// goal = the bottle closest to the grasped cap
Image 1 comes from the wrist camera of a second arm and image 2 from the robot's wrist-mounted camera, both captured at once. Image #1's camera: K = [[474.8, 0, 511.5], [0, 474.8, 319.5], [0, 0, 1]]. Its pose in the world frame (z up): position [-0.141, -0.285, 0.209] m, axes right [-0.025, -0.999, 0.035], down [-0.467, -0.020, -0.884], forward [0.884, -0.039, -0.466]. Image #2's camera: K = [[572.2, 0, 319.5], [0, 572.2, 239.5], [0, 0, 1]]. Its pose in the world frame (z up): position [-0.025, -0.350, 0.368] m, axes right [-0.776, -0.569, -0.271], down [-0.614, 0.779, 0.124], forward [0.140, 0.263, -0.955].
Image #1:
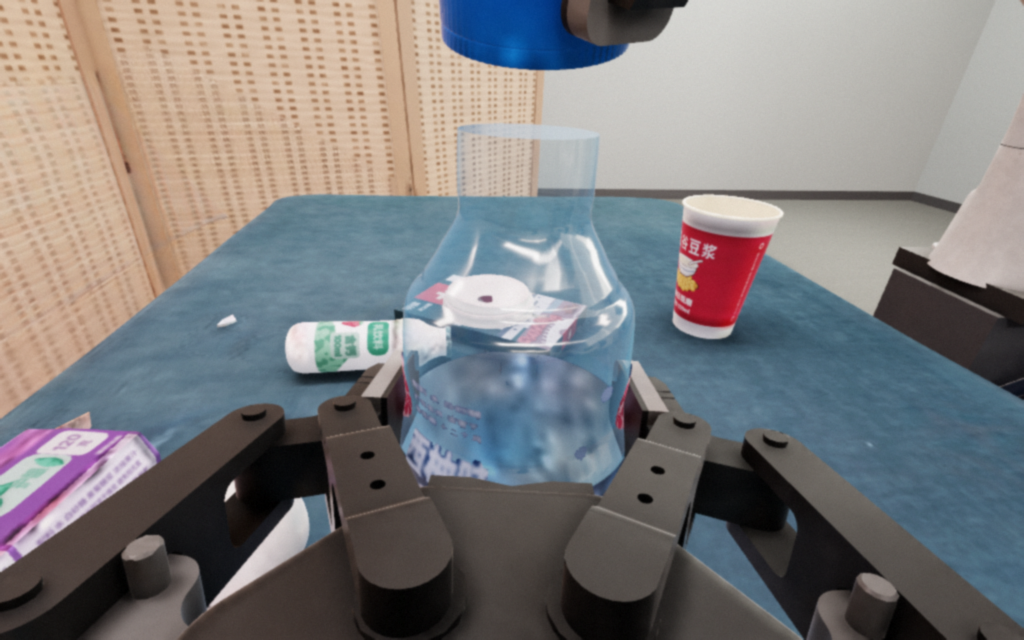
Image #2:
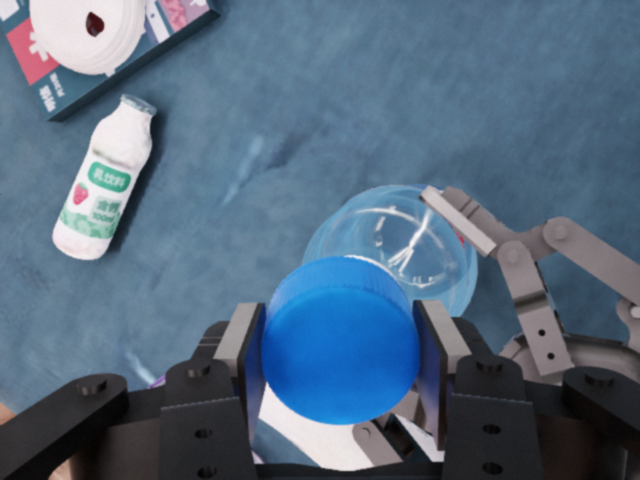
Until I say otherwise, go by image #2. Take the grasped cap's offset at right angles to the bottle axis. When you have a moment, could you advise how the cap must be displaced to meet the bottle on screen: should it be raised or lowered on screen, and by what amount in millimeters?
Lowered, 0.6 mm

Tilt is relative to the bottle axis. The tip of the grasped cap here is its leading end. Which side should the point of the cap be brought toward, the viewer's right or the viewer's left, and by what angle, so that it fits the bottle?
The viewer's right, 14°

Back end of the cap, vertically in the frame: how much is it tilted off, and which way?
12°, down

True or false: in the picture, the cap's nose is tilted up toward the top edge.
True

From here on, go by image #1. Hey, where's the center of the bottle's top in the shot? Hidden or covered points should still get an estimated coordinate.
(528, 129)

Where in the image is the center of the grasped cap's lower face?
(535, 36)

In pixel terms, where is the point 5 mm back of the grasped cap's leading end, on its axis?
(536, 10)

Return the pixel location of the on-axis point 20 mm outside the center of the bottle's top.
(533, 31)

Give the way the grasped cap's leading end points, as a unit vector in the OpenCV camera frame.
[-0.02, 0.69, 0.73]

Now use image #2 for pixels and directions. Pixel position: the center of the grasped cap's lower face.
(339, 322)

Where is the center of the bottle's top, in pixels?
(353, 308)

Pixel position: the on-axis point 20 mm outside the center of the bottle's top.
(338, 325)

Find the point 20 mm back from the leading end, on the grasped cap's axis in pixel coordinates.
(340, 360)

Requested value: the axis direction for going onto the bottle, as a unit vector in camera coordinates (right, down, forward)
[0.27, -0.12, 0.95]

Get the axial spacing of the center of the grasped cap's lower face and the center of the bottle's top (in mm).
19.0 mm

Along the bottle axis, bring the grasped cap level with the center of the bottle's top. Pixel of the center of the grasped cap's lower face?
(353, 306)

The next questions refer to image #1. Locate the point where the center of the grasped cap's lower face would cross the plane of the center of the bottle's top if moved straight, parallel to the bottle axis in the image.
(530, 129)

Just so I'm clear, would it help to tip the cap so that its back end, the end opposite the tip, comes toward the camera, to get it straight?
No

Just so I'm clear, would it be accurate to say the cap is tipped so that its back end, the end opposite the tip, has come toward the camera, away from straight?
Yes
